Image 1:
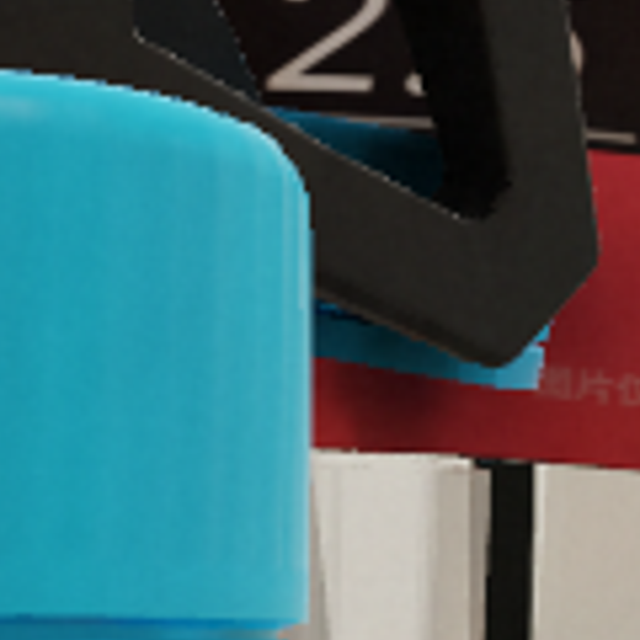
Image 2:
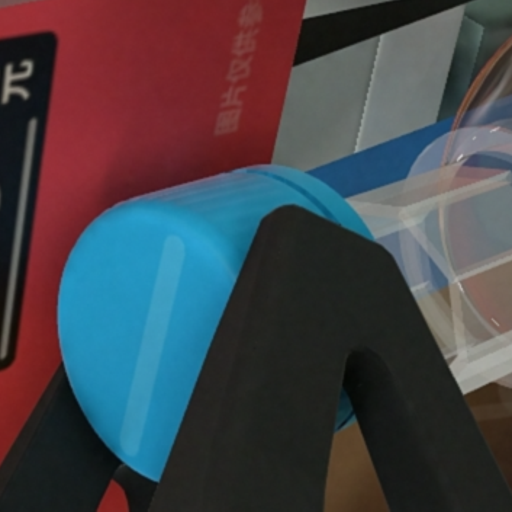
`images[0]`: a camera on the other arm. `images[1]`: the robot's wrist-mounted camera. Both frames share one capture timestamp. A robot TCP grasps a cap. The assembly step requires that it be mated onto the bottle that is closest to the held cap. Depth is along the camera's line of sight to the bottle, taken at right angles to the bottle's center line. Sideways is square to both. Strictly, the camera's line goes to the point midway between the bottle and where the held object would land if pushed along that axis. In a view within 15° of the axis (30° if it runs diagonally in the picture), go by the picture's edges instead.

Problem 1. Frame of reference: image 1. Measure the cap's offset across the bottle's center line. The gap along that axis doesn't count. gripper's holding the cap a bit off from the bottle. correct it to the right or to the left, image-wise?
to the left
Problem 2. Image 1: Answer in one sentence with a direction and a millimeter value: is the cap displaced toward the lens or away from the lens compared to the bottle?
It is displaced 5.3 mm away from the lens.
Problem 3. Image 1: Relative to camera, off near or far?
Far
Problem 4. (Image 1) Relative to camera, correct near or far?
Near
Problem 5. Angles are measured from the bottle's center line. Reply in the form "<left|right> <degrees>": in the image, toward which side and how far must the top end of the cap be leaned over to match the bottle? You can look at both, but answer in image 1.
left 8.1
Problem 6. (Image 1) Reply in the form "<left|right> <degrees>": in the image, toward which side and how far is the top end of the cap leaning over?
right 8.1
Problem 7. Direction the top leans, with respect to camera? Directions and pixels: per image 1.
Toward the camera.
